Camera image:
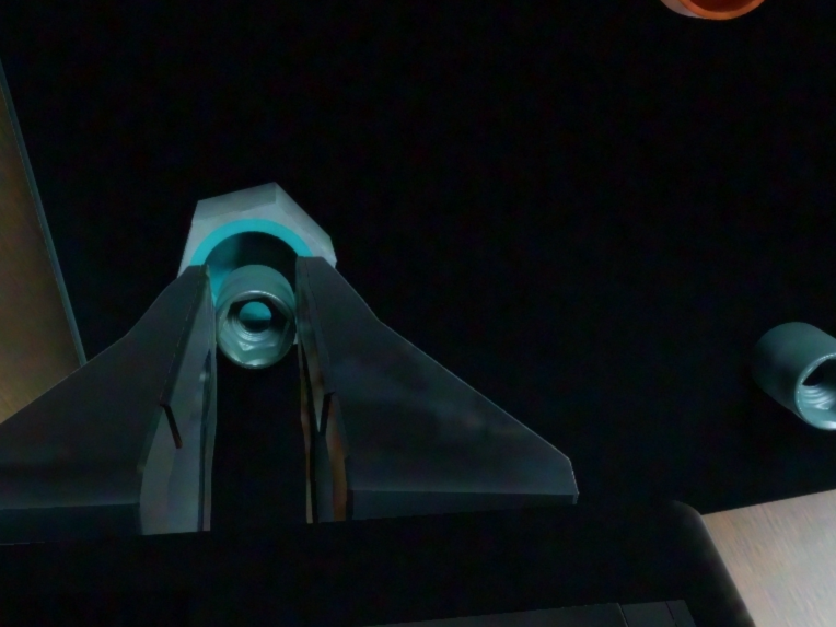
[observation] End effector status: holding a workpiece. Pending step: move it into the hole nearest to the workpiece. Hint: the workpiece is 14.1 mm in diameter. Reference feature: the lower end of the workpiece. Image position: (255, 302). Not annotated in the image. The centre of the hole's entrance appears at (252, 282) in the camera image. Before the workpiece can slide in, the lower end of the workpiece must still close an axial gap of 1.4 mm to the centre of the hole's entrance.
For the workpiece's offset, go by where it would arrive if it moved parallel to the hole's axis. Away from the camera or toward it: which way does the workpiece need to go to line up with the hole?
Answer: toward
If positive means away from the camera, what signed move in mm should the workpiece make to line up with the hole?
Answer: -3.2 mm
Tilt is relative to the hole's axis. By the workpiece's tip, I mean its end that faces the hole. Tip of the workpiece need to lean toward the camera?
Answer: Yes
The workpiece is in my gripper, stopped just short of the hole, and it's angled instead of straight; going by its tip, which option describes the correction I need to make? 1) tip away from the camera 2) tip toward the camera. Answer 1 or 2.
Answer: 2
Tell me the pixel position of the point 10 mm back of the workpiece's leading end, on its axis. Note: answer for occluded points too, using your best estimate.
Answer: (255, 316)
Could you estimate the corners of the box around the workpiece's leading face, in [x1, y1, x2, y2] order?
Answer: [216, 264, 294, 339]
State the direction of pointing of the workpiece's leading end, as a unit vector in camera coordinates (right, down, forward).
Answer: [0.02, -0.19, 0.98]
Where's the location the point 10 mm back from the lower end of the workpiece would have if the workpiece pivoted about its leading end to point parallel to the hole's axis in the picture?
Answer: (254, 319)
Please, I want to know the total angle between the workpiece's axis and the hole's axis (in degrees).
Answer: 4
